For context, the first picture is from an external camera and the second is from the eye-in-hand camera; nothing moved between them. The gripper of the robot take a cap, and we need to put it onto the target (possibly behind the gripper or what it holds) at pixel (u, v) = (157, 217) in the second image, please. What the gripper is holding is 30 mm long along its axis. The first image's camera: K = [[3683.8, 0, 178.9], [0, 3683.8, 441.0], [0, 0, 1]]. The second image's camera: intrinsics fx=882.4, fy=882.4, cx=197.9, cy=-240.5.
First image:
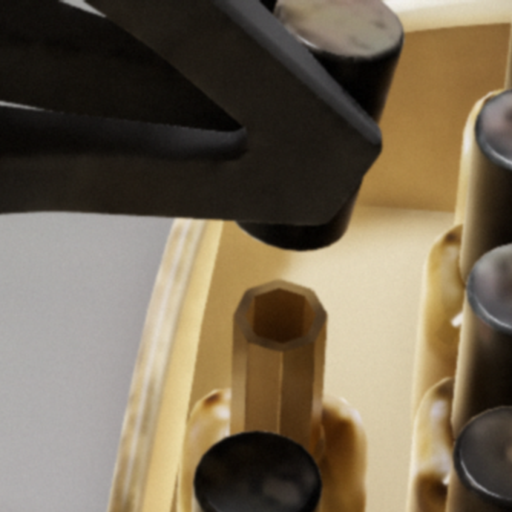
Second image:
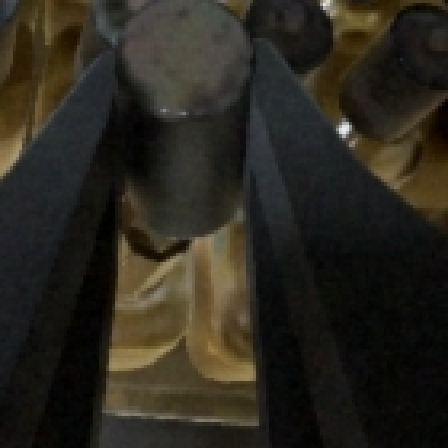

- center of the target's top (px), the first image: [280, 315]
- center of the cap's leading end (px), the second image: [186, 179]

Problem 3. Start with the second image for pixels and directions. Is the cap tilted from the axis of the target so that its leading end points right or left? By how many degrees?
12° right

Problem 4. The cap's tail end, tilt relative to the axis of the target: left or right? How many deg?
12° left
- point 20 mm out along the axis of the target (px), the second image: [185, 179]
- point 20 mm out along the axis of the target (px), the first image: [285, 212]
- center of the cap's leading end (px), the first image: [285, 213]

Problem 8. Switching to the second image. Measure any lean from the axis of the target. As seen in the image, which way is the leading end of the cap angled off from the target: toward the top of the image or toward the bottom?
bottom

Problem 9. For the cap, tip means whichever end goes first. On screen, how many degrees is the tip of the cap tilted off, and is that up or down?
10°, down
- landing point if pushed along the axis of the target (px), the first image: [280, 316]
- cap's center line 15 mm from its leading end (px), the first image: [313, 116]
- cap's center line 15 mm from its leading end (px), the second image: [185, 119]
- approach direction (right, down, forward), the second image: [-0.21, 0.64, 0.74]
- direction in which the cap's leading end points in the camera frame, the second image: [0.00, 0.78, 0.63]
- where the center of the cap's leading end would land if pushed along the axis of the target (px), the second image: [158, 217]

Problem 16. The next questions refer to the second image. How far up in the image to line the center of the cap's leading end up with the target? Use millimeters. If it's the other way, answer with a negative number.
0.0

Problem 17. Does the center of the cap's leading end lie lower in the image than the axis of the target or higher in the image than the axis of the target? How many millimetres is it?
0.0 mm
